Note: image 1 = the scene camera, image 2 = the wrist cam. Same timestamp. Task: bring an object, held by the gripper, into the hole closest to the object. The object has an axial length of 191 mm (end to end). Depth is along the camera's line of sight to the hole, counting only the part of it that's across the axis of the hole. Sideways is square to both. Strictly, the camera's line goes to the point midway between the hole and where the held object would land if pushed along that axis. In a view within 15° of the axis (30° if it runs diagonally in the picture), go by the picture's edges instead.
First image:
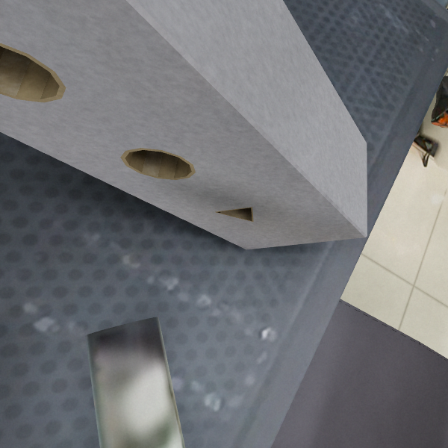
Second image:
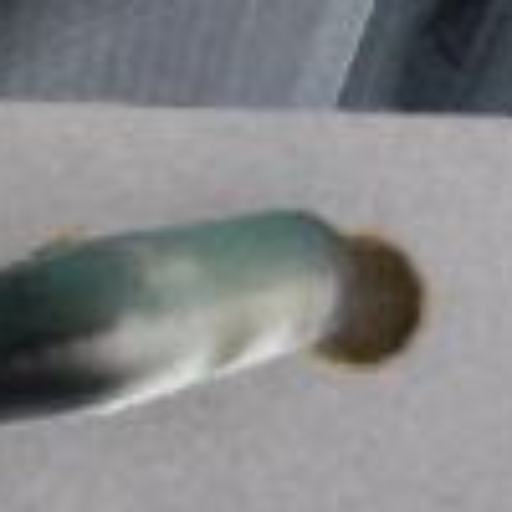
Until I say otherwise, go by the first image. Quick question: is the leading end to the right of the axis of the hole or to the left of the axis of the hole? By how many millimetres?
left, 0.3 mm

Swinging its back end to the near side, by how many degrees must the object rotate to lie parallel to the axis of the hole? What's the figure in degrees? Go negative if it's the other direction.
+3

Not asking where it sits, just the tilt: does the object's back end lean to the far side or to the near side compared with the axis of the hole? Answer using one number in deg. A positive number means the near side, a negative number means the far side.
-3

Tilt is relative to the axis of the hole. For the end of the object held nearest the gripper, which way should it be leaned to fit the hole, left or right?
left

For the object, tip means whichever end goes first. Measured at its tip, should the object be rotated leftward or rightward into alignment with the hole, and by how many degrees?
Rightward, 18°
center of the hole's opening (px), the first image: (159, 165)
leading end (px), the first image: (123, 325)
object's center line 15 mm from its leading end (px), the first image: (137, 413)
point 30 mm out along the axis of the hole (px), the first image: (127, 313)
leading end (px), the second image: (293, 276)
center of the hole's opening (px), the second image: (354, 299)
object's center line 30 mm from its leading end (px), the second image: (101, 322)
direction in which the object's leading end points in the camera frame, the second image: [0.63, -0.04, 0.77]
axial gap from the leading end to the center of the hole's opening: 32.0 mm
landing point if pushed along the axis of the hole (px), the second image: (357, 298)
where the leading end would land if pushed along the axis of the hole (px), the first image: (158, 164)

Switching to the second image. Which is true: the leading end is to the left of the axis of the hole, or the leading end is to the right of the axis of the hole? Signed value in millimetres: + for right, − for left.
+0.2

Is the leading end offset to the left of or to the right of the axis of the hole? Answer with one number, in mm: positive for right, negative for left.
+0.2
